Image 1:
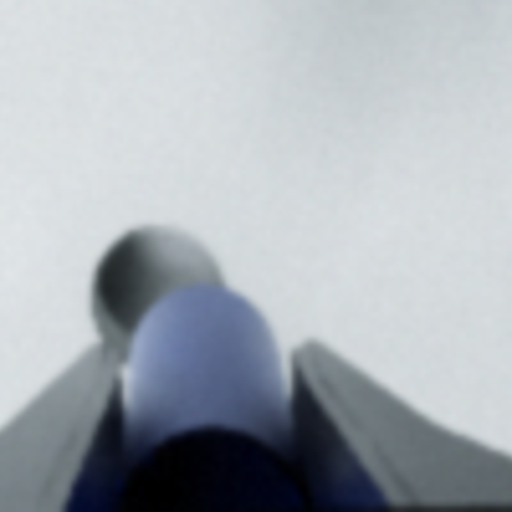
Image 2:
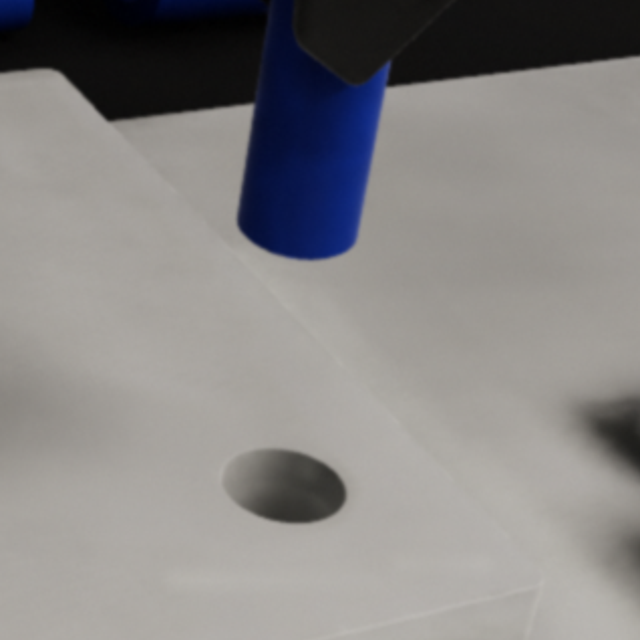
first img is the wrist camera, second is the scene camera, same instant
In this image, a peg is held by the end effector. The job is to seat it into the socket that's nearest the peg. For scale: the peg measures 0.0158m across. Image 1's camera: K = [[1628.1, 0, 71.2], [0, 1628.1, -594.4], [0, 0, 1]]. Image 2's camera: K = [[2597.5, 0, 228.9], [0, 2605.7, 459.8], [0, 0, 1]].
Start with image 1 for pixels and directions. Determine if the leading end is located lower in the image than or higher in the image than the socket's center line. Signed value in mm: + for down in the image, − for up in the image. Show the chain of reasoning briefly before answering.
Leading end at [205, 367], socket at [159, 299]
Gap along the axis ≈ 37.4 mm
Pushed straight in, it lands at [199, 277]
Its miss has a component of 23.1 px up in the image
Scale that way ≈ 8.78 px/mm
Offset = 23.1 / 8.78 = 2.6 mm
Answer: -2.6
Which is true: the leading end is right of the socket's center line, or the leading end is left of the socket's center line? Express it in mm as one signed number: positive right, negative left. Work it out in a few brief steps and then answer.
Leading end at [205, 367], socket at [159, 299]
Gap along the axis ≈ 37.4 mm
Pushed straight in, it lands at [199, 277]
Its miss has a component of 40.5 px right
Scale that way ≈ 7.94 px/mm
Offset = 40.5 / 7.94 = 5.1 mm
Answer: 5.1
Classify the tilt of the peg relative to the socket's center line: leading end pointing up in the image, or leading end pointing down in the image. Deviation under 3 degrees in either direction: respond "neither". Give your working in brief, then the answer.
Leading end at [205, 367]
30 mm back along its center line: [211, 463]
If it were straight, that would be at [213, 473]
The difference has a component of 9.5 px up in the image
At about 13.14 px/mm, that's 9.5 / 13.14 = 0.7 mm
Its back end leans asin(0.7 / 30) = 1° that way, so its leading end points down in the image
Answer: neither
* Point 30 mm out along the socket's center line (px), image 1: [157, 372]
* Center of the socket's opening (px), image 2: [283, 484]
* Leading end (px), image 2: [296, 229]
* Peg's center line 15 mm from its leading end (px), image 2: [314, 127]
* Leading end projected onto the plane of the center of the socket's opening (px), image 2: [251, 465]
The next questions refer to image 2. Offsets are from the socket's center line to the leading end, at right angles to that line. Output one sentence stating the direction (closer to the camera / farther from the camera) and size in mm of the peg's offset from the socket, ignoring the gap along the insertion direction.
The peg is 3.1 mm farther from the camera.
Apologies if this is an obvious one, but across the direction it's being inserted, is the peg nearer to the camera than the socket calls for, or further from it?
further
